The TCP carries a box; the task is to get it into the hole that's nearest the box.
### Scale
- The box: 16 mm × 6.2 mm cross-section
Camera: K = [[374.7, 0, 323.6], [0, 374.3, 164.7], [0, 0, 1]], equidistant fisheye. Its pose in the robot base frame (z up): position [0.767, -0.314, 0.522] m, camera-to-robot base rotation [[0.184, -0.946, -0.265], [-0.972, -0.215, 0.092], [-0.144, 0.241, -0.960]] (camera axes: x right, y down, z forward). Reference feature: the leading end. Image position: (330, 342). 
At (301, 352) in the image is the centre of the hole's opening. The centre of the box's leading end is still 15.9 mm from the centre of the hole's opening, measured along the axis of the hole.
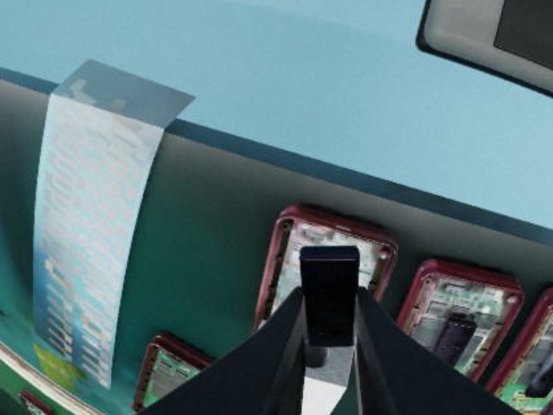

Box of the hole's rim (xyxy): [273, 334, 329, 368]
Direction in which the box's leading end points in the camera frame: [0.02, 0.85, 0.52]

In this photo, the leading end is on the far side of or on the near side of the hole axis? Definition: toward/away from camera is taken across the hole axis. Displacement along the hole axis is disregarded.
Near side

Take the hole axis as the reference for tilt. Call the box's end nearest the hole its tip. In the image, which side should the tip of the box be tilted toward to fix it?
Left
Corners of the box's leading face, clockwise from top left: (307, 336), (353, 335), (353, 348), (307, 349)

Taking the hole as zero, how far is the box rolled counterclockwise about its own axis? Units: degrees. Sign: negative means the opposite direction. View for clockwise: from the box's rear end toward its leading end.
+12

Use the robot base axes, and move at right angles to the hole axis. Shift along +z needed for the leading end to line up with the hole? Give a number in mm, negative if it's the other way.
-2
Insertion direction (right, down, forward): [-0.20, 0.83, 0.51]
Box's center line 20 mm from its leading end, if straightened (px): (344, 310)

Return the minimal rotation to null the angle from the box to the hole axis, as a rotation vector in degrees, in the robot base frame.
[3, 2, -12]
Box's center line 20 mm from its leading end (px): (330, 309)

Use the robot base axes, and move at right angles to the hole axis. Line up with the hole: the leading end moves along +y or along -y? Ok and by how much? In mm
+y, 9 mm

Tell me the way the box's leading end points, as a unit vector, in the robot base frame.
[-0.94, -0.15, -0.30]
